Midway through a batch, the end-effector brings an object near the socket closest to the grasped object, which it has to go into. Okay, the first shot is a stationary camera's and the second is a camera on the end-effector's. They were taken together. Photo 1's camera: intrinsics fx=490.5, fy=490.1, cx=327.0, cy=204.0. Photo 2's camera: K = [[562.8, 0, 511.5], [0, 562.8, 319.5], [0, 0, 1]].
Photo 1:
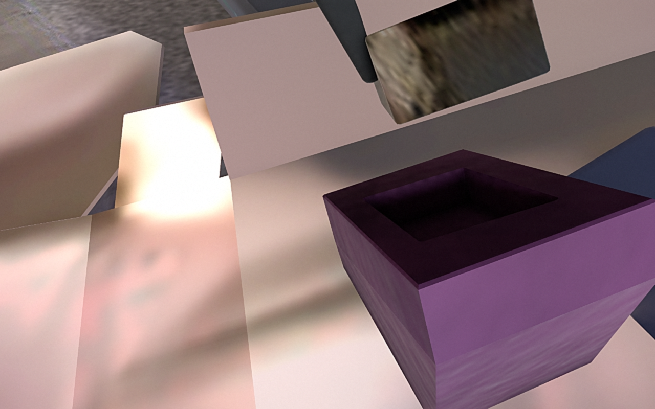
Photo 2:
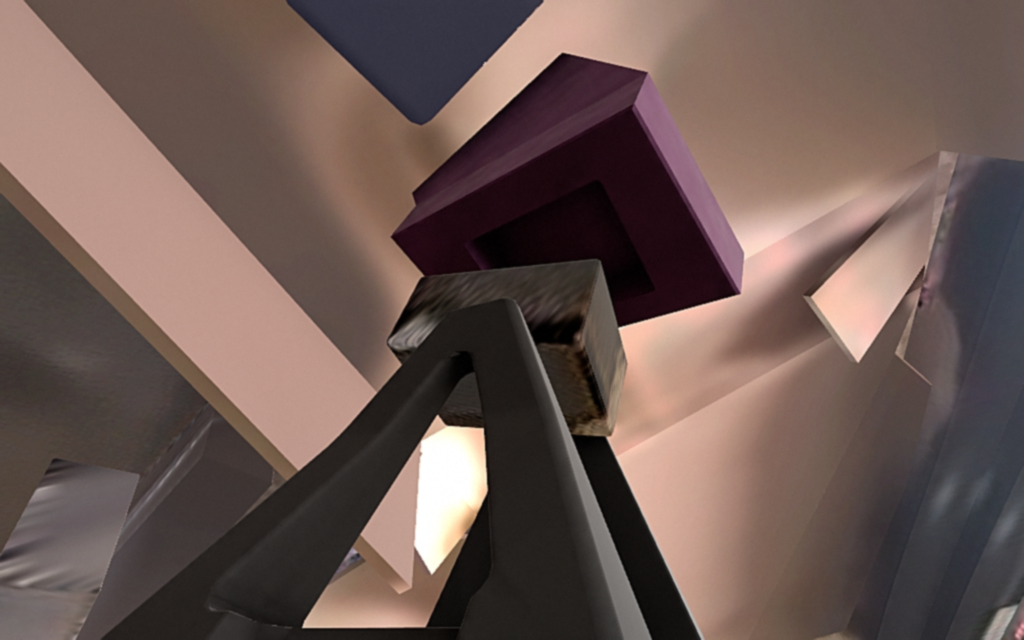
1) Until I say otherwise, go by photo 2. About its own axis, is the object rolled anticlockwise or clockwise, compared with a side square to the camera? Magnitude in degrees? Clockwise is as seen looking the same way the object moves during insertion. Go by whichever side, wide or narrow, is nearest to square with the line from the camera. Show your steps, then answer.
Across its leading end, its midline runs from (444, 321) to (622, 313)
Square to the camera, that would run from (433, 281) to (619, 354)
So it's rolled about 36° anticlockwise
=> anticlockwise, 36°

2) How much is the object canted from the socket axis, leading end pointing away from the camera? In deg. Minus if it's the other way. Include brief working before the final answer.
Leading end at (525, 317)
10 mm back along its center line: (512, 352)
If it were straight, that would be at (511, 349)
The difference has a component of 2.5 px further from the camera
At about 2.94 px/mm, that's 2.5 / 2.94 = 0.9 mm
Its back end leans asin(0.9 / 10) = 5° that way, so its leading end points nearer to the camera
=> -5

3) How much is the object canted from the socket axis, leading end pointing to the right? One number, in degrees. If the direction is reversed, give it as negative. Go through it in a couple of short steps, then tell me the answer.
Leading end at (525, 317)
10 mm back along its center line: (512, 352)
If it were straight, that would be at (511, 349)
The difference has a component of 2.3 px to the right
At about 4.66 px/mm, that's 2.3 / 4.66 = 0.5 mm
Its back end leans asin(0.5 / 10) = 3° that way, so its leading end points to the left
=> -3

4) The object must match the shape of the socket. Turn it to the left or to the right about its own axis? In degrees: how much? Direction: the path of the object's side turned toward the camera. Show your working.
Across its leading end, its midline runs from (444, 321) to (622, 313)
Matched to the socket, that would run from (458, 337) to (610, 293)
So it's rolled about 16° to the right
=> left, 16°

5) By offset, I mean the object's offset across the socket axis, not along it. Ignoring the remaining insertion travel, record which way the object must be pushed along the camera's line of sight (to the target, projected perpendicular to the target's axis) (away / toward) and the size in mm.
Away, 6.1 mm

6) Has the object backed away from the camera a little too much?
No

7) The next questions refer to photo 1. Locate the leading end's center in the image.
(451, 93)

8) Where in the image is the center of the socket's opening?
(446, 198)

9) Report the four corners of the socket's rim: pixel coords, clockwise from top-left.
(361, 198), (460, 165), (559, 198), (425, 246)

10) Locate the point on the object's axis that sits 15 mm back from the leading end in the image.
(433, 33)

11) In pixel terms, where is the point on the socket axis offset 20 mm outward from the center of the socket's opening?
(432, 127)

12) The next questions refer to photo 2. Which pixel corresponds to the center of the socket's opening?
(556, 265)

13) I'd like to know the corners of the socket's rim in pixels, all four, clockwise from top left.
(456, 245), (597, 178), (666, 287), (525, 330)

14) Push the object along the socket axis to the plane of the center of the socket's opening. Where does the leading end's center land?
(558, 246)

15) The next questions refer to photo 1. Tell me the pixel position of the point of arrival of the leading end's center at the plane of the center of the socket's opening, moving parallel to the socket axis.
(470, 196)
